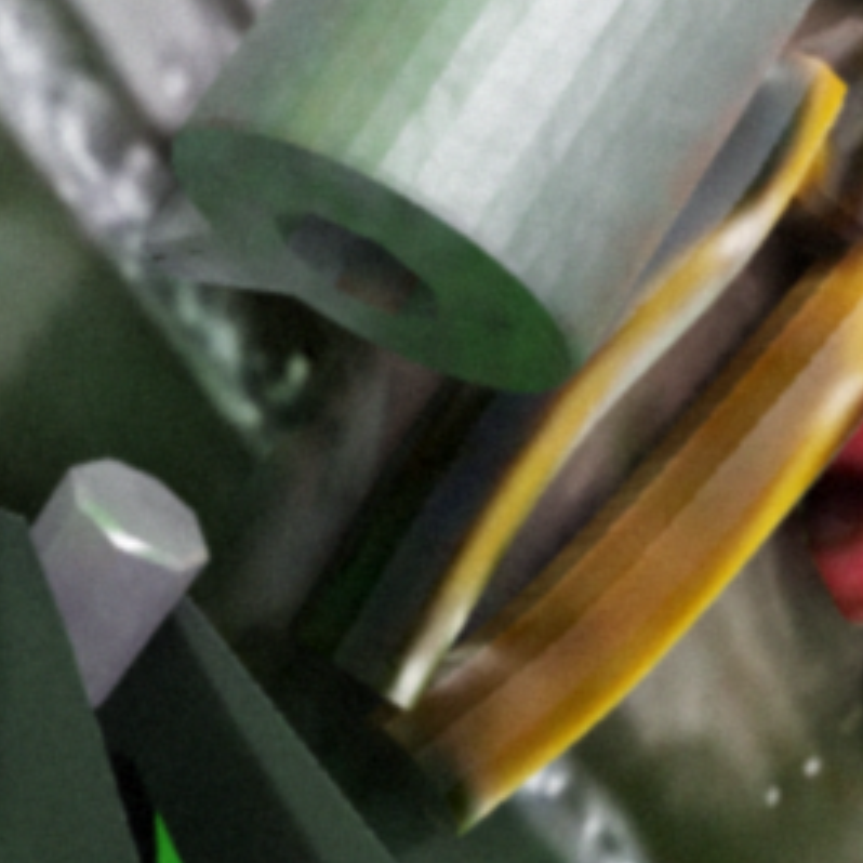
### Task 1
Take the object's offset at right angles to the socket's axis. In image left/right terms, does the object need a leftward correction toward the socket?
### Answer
No
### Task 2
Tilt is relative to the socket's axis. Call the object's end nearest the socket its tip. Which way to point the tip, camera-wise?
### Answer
Away from the camera.
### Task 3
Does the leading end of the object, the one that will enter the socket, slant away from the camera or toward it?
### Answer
toward
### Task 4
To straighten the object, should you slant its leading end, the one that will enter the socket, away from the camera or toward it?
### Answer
away
